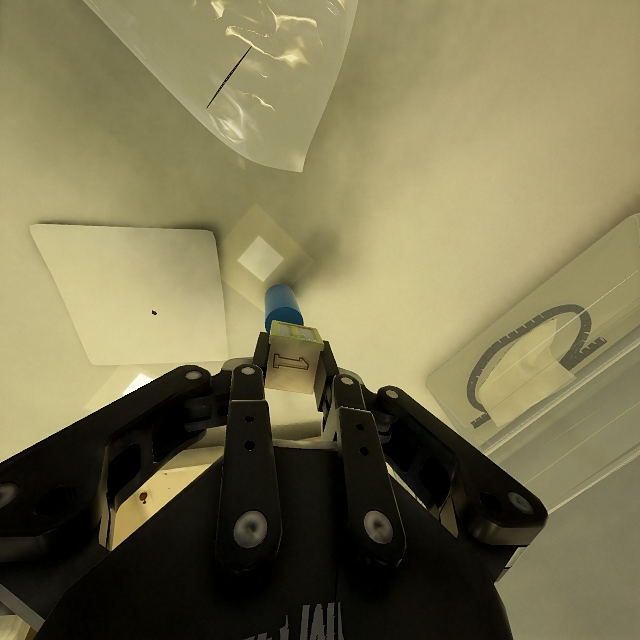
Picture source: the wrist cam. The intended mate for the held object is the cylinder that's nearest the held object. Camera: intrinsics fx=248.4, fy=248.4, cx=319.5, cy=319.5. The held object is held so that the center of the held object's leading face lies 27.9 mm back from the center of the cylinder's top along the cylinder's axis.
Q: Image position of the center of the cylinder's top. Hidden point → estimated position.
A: (284, 325)

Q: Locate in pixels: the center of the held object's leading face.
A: (290, 346)

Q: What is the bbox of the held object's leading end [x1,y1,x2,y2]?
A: [263, 319, 317, 371]

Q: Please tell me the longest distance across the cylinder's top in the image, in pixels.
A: 39 px

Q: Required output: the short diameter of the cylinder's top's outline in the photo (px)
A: 34 px

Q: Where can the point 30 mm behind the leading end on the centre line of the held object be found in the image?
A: (293, 365)

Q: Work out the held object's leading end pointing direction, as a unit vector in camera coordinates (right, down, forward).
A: [-0.15, -0.24, 0.96]

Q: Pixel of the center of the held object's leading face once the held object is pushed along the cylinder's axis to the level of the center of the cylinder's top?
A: (287, 327)

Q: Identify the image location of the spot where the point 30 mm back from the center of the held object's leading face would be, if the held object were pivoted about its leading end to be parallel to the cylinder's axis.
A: (296, 374)

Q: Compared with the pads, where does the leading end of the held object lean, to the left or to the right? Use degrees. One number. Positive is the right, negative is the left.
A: 0.1

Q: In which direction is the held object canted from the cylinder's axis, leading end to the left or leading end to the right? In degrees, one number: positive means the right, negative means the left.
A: 1.6

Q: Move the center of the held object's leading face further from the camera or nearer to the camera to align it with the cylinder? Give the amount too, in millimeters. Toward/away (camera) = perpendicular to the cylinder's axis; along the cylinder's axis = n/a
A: nearer, 2.2 mm

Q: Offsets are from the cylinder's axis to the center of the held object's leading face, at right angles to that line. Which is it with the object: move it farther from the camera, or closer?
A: Move it closer to the camera, 2.2 mm.

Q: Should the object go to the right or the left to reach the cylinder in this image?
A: The left

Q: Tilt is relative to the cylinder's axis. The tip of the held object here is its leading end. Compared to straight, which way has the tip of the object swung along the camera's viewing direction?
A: Away from the camera

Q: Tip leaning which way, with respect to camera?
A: Away from the camera.
